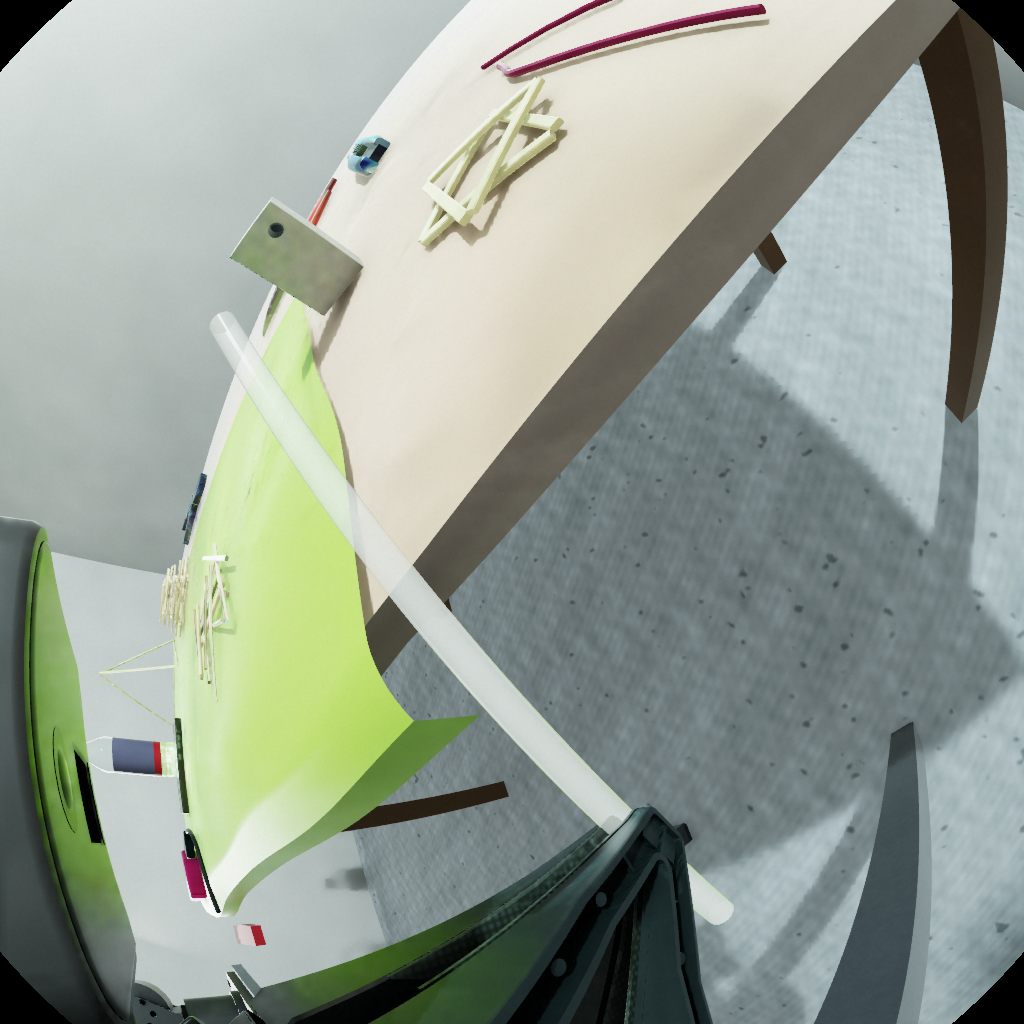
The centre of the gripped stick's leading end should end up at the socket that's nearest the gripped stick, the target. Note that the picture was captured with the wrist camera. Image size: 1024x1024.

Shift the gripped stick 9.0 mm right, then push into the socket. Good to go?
Not yet. Swing the gripped stick's back end 21° left and 26° toward the top of the picture, pivoting on its leading end. Then make that move, and slide it straight in.

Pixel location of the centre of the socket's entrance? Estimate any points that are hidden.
(275, 230)

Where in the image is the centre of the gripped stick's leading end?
(221, 322)

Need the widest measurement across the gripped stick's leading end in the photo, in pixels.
28 px

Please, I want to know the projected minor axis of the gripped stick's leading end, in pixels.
19 px

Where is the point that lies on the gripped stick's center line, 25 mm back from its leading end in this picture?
(259, 383)

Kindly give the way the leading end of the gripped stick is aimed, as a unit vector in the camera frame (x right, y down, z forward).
[-0.65, -0.76, 0.10]

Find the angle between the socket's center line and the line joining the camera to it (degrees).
10°

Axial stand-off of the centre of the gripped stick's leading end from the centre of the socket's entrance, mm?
Can't tell exactly when looking along the axis: roughly 120 to 146 mm. A look from the side would settle it.

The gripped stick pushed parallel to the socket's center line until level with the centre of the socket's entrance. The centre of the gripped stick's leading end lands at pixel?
(258, 235)
